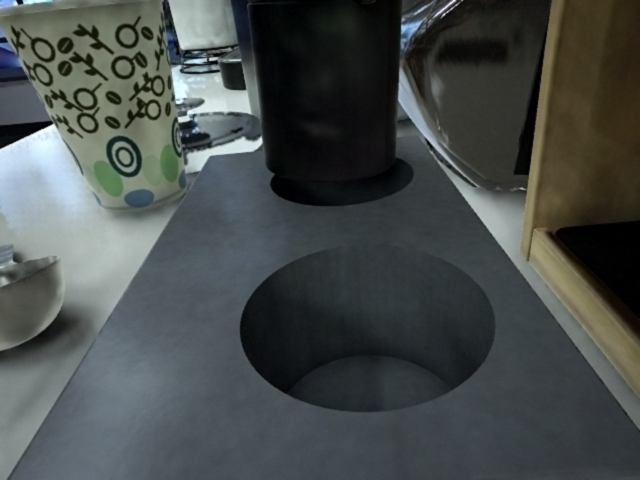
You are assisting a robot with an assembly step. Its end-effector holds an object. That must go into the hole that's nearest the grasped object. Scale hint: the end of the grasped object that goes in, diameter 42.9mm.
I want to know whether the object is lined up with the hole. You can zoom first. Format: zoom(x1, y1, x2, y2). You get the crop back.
zoom(200, 0, 470, 270)
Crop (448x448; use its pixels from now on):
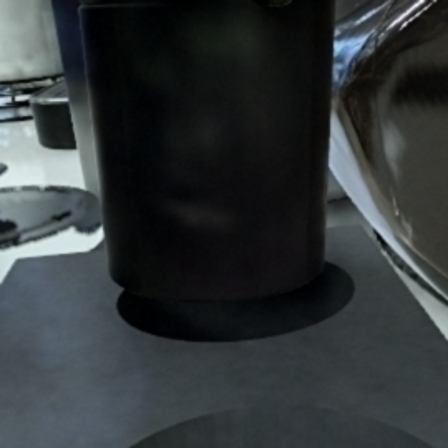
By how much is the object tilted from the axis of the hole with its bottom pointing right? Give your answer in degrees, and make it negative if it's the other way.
-3
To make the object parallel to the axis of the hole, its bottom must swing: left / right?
Right
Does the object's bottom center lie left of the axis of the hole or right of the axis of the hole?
Left
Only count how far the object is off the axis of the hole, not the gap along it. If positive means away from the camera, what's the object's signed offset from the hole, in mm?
+5.2 mm
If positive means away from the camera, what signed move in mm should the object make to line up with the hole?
-5.2 mm
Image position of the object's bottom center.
(215, 264)
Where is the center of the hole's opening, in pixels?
(234, 290)
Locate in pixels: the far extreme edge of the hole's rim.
(229, 252)
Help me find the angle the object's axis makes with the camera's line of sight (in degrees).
71
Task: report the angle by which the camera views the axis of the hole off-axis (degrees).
69
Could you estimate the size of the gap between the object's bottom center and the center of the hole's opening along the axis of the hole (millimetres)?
3.9
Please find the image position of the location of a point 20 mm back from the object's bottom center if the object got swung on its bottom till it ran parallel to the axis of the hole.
(206, 161)
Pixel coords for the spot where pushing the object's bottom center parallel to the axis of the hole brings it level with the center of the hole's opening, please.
(217, 282)
